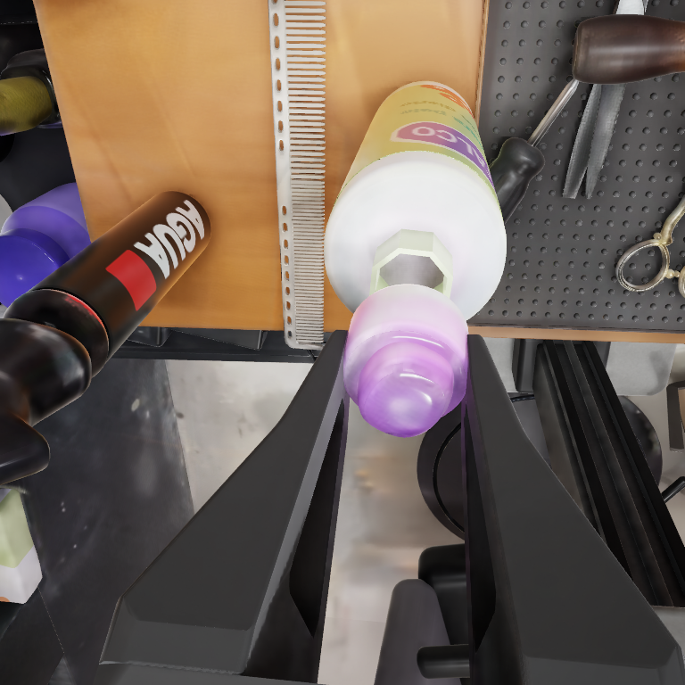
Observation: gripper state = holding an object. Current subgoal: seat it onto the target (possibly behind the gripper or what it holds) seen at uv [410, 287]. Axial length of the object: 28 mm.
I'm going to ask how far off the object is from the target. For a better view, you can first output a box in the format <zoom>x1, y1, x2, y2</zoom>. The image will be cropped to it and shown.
<zoom>290, 210, 560, 480</zoom>
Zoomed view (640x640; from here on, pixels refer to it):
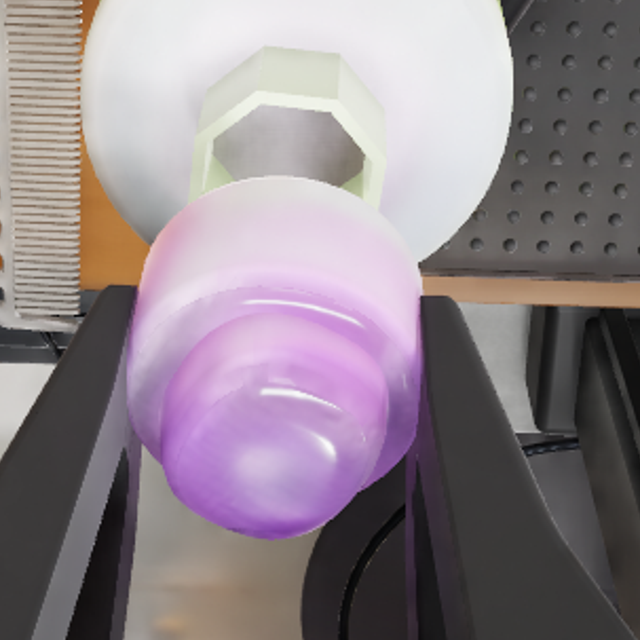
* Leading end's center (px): (280, 291)
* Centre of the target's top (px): (285, 185)
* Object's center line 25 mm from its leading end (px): (265, 458)
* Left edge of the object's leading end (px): (142, 280)
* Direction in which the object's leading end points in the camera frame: [0.14, -0.58, 0.80]
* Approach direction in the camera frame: [0.13, -0.49, 0.86]
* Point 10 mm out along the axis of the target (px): (282, 225)
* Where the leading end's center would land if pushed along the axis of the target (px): (287, 206)

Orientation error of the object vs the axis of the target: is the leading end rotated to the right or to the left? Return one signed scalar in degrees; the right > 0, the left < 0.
0

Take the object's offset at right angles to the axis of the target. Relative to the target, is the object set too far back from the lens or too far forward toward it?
Too far back from the lens, 3 mm.

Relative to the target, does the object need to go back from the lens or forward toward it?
Forward toward the lens, 3 mm.

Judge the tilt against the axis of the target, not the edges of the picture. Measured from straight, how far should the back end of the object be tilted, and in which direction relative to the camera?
6°, toward the camera

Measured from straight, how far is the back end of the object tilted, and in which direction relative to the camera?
6°, away from the camera
